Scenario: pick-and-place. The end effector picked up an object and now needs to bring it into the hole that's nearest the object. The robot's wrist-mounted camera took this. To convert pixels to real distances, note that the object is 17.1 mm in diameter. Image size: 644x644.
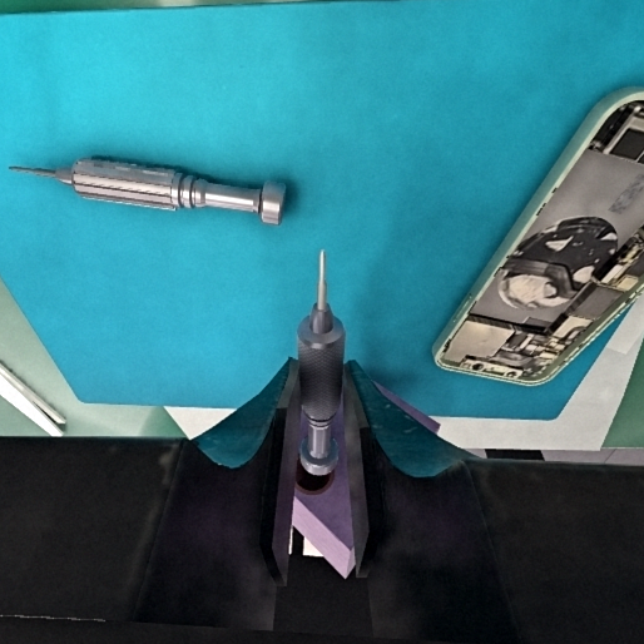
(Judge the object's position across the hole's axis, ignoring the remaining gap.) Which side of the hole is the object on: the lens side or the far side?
the far side

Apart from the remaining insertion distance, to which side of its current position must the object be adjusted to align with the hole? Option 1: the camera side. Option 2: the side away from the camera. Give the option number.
1

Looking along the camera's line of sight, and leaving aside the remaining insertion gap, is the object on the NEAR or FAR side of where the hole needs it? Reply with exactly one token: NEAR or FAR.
FAR

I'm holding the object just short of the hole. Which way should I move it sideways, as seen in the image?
Left.

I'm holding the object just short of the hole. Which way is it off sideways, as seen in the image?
Right.

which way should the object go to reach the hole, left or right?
left
